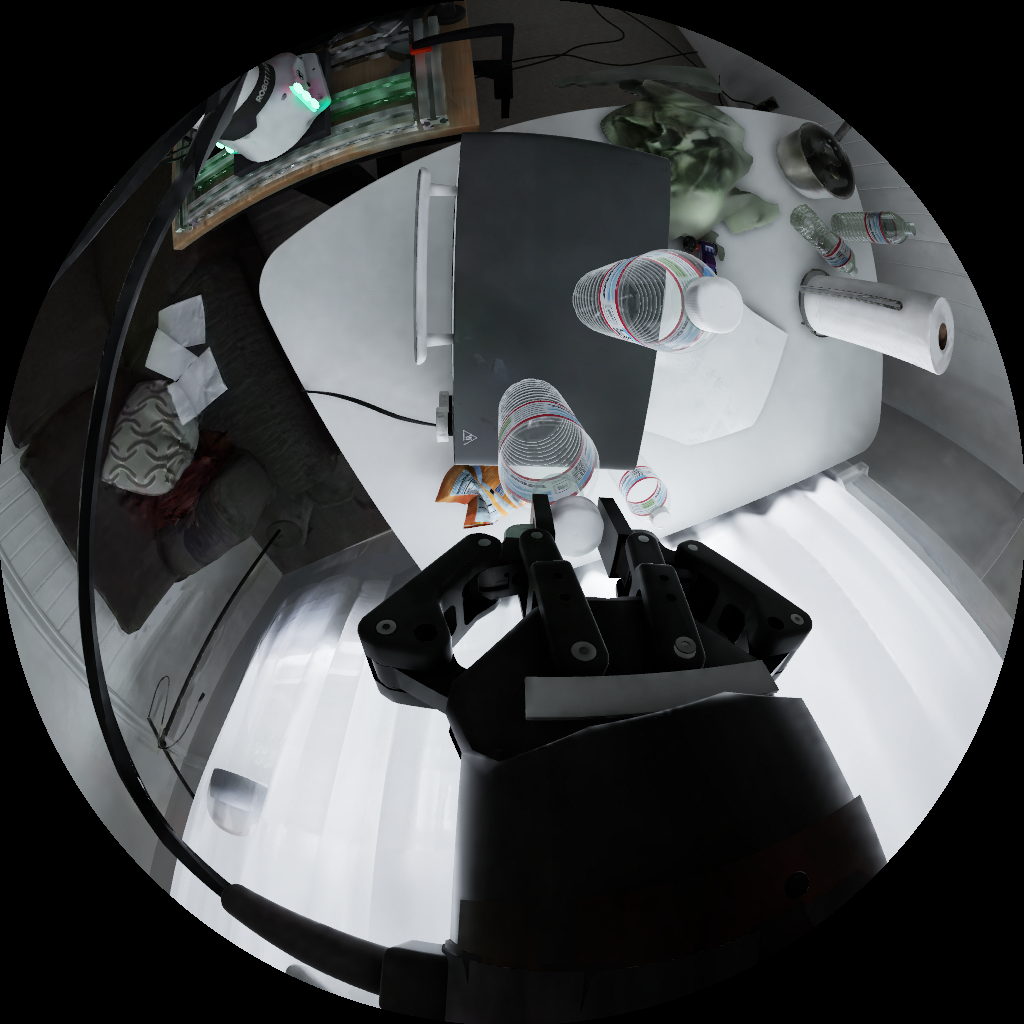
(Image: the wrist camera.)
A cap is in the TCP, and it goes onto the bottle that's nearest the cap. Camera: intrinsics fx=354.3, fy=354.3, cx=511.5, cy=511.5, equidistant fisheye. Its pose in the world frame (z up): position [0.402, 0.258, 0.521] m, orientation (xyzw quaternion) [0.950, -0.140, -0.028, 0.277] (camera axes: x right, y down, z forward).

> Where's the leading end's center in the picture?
[572, 521]

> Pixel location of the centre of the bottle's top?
[557, 498]

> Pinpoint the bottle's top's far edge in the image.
[563, 519]

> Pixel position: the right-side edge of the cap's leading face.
[600, 513]

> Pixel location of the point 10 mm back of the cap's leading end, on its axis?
[575, 532]

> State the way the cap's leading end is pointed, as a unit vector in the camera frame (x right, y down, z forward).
[0.00, -0.47, 0.88]

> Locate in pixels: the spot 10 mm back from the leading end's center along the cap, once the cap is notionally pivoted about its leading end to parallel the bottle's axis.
[576, 534]

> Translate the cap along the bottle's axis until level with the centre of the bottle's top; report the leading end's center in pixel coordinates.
[564, 496]

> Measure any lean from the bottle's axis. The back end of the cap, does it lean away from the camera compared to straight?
No

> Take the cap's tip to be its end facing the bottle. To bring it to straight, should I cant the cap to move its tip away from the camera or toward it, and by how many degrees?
Tip toward the camera, 5°

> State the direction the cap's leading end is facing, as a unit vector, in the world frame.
[0.01, -0.08, -1.00]

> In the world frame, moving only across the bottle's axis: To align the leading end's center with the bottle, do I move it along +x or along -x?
-x

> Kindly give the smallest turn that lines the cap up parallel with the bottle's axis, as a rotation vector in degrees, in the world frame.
[5, 0, 0]

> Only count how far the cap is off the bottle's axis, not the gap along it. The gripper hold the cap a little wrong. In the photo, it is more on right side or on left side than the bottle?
Right side

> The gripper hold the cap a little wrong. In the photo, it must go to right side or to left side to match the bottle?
Left side

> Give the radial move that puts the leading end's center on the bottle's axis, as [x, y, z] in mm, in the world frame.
[-3.8, 0.2, 0.0]
